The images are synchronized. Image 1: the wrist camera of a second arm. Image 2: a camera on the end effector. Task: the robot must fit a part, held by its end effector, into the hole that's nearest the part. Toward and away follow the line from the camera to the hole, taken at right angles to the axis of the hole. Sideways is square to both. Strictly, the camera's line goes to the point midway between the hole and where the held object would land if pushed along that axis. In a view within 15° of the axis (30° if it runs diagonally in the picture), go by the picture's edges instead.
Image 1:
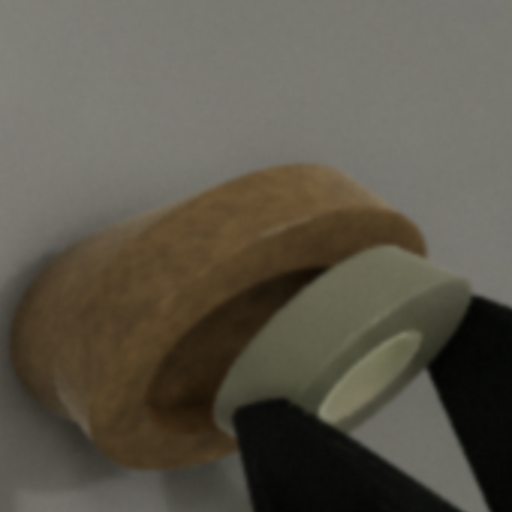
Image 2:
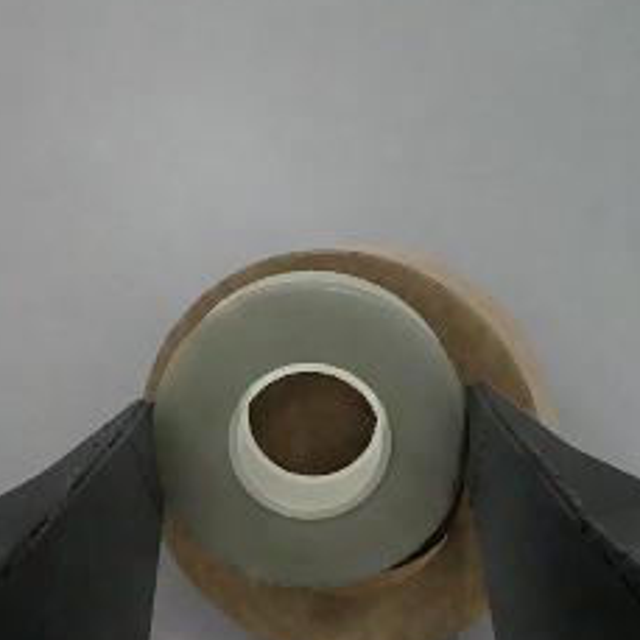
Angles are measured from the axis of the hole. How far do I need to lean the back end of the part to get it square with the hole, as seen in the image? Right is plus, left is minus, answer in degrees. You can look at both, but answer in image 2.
-17°
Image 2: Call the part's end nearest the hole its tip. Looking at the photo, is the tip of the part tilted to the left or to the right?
To the left.
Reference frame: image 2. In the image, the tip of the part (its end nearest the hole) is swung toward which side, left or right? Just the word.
left
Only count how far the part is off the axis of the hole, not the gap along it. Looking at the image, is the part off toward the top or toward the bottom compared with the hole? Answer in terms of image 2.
It's off toward the top of the image.
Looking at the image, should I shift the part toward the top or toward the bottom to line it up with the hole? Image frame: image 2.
Shift it toward the bottom of the image.
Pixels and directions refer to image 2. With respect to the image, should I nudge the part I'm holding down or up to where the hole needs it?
down
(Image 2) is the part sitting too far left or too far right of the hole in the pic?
too far right
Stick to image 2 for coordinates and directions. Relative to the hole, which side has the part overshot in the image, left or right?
Right
